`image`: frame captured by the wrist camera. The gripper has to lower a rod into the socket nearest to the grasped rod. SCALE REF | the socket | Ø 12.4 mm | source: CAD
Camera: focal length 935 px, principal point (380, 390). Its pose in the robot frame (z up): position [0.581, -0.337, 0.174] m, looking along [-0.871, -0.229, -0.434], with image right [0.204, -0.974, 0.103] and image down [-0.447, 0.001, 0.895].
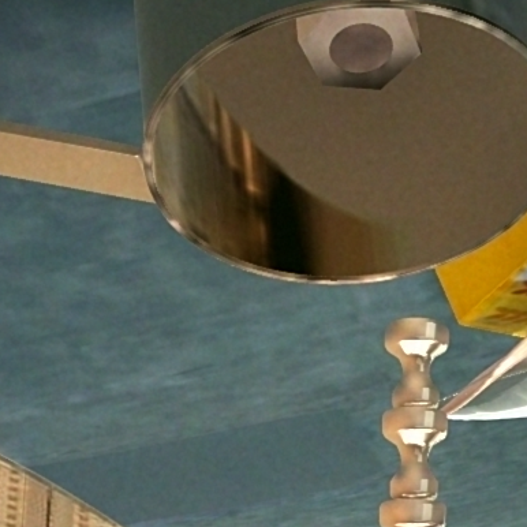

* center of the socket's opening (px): (361, 48)
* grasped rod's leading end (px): (416, 326)
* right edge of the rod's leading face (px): (448, 326)
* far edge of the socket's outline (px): (364, 72)
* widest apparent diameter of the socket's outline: 64 px
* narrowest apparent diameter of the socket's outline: 48 px
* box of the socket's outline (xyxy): [329, 23, 393, 72]
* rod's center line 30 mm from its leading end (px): (414, 490)
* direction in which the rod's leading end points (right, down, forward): [0.02, -0.97, 0.24]
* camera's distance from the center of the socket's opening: 19.3 cm
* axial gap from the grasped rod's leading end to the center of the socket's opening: 55.2 mm
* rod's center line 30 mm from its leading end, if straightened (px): (438, 481)
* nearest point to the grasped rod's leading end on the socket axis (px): (392, 289)
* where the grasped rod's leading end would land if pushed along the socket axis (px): (384, 95)
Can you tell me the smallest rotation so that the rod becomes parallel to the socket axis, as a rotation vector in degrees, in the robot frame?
[5, 13, 0]
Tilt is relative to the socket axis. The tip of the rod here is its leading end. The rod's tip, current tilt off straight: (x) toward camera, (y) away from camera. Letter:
x
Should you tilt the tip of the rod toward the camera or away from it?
away
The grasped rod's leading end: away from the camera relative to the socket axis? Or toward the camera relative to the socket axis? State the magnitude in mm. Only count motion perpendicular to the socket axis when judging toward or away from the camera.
away, 13.5 mm
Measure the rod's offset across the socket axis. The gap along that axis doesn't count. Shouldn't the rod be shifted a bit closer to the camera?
Yes
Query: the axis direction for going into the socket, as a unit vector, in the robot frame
[0.00, 0.00, -1.00]
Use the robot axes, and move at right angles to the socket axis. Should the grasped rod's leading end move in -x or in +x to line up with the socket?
+x
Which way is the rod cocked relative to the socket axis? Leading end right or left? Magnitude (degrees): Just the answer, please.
right, 8°
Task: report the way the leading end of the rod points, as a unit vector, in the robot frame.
[0.23, -0.08, -0.97]
